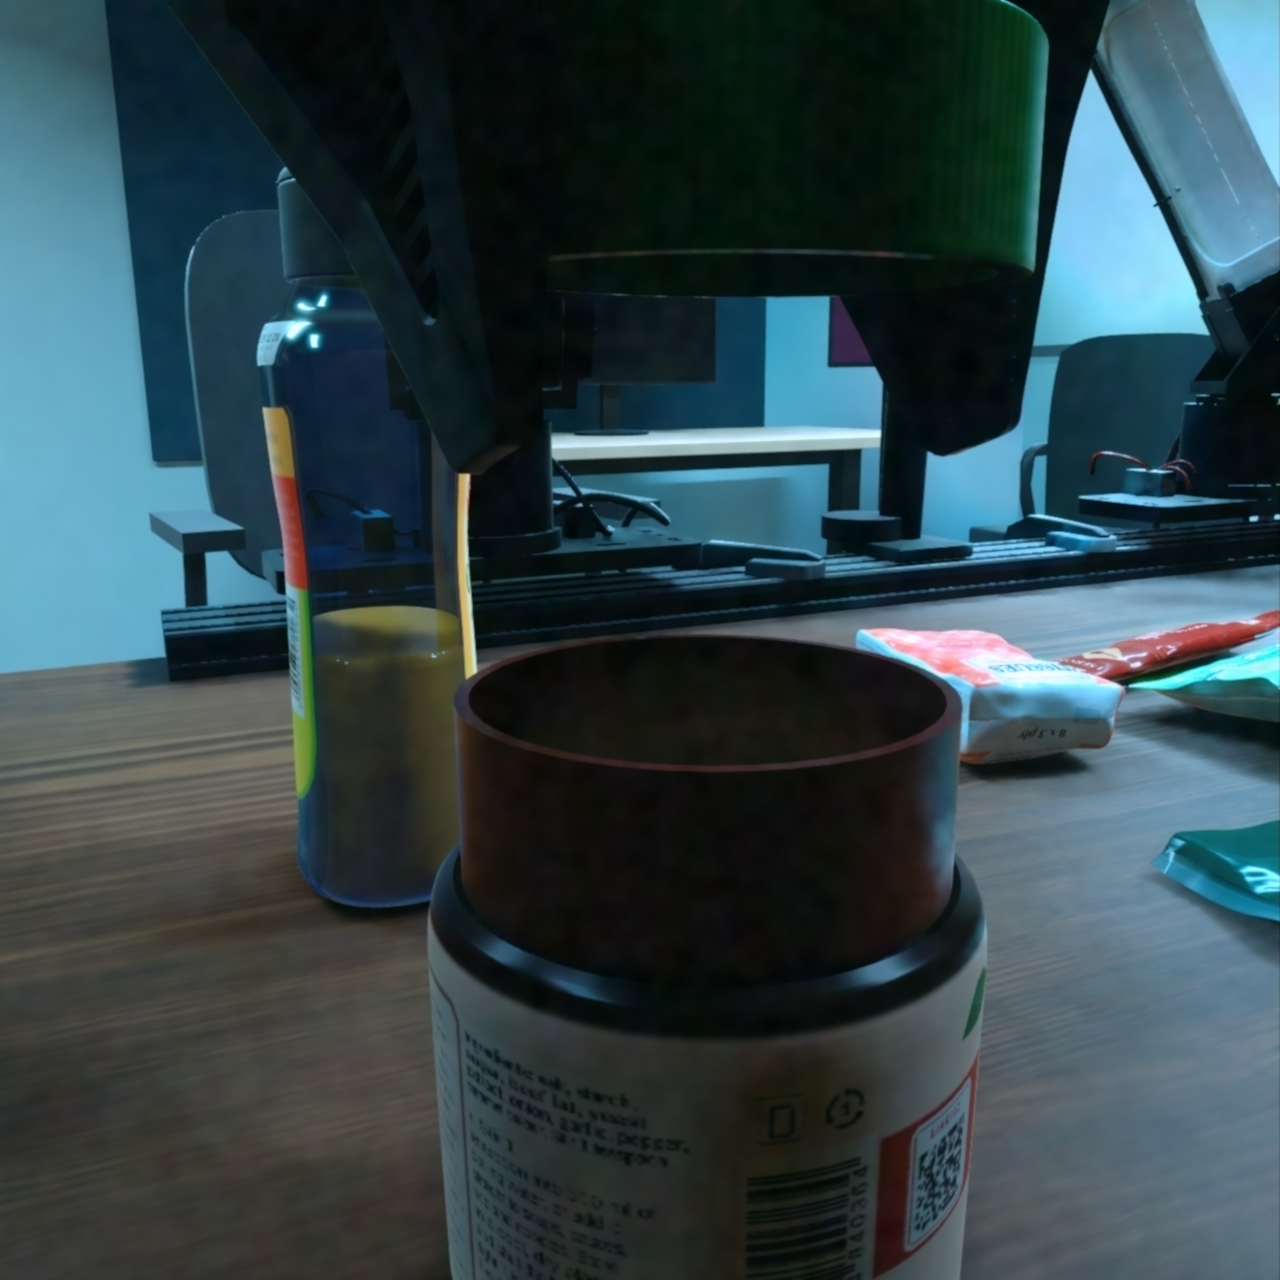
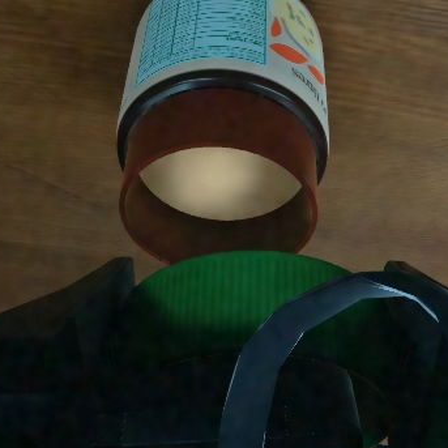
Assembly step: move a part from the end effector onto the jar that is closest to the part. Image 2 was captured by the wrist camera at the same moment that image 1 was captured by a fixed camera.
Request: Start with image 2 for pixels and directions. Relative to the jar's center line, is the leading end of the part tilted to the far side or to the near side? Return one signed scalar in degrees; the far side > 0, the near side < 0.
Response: -1
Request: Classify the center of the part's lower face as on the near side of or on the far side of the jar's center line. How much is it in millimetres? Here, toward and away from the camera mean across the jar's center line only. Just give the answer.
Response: Near side, 10.8 mm
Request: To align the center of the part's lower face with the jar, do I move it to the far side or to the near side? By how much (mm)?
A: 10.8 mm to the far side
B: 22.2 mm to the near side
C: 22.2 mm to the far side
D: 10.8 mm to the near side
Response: A
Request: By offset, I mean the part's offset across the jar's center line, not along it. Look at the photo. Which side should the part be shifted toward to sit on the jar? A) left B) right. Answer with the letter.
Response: A
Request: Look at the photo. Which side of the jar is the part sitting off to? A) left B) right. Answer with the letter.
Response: B
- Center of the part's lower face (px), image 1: (741, 279)
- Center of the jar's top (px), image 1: (704, 687)
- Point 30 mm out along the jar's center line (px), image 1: (705, 431)
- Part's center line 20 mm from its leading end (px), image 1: (746, 102)
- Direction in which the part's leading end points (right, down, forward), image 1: [-0.01, 0.97, 0.23]
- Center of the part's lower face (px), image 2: (255, 333)
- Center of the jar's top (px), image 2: (218, 216)
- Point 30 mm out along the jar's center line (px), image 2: (212, 298)
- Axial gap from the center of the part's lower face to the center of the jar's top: 47.6 mm
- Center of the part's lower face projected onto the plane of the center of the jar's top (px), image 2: (259, 193)
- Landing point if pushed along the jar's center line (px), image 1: (737, 657)
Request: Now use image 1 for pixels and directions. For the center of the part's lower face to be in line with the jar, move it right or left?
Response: Left
